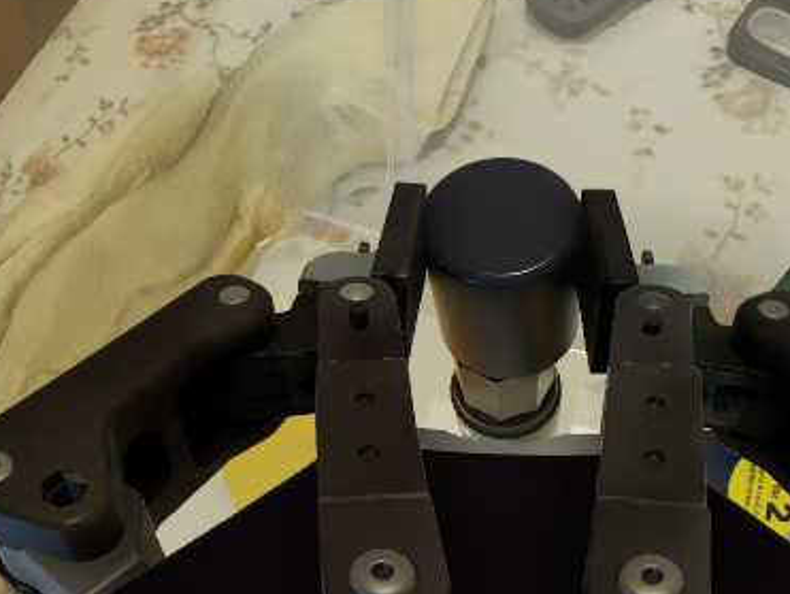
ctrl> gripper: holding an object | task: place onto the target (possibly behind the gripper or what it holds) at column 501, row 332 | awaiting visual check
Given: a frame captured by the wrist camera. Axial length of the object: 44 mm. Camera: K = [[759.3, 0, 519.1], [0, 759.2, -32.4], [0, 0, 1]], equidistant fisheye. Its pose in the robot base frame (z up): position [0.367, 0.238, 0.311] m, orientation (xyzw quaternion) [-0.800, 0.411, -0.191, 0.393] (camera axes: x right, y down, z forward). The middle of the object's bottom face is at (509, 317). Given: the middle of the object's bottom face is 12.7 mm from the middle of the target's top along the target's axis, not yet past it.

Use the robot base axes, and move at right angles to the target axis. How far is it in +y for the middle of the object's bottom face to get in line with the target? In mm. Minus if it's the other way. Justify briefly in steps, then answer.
Move right ≈ -2.3 mm, along [0.65, -0.76, 0.00]
Move away from the camera ≈ 1.7 mm, along [0.76, 0.65, 0.00]
y: -2.3 × -0.76 + 1.7 × 0.65 = 2.9 mm
Answer: 2.9
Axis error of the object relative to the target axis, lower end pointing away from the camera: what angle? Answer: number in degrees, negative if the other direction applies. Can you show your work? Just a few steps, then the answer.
If it were straight, the object would be seen about 26° from end-on
It's seen about 29° from end-on
Its top leans 29 - 26 = 3° away from the camera, so its lower end points toward the camera
Answer: -3
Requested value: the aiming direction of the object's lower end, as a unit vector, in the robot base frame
[-0.05, -0.05, -1.00]
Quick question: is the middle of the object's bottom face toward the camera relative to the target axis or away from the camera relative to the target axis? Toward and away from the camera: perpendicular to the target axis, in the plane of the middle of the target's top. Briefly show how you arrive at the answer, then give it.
Lower end at (509, 317), target at (501, 332)
Gap along the axis ≈ 12.7 mm
Pushed straight on, it lands at (510, 338)
Its miss has a component of 5.8 px toward the camera
Scale that way ≈ 3.37 px/mm
Offset = 5.8 / 3.37 = 1.7 mm
Answer: toward
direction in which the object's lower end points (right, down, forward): [0.03, 0.82, 0.56]
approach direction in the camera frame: [0.02, 0.79, 0.62]
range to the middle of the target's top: 20.6 cm
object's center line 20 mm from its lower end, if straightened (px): (506, 280)
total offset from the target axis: 2.9 mm
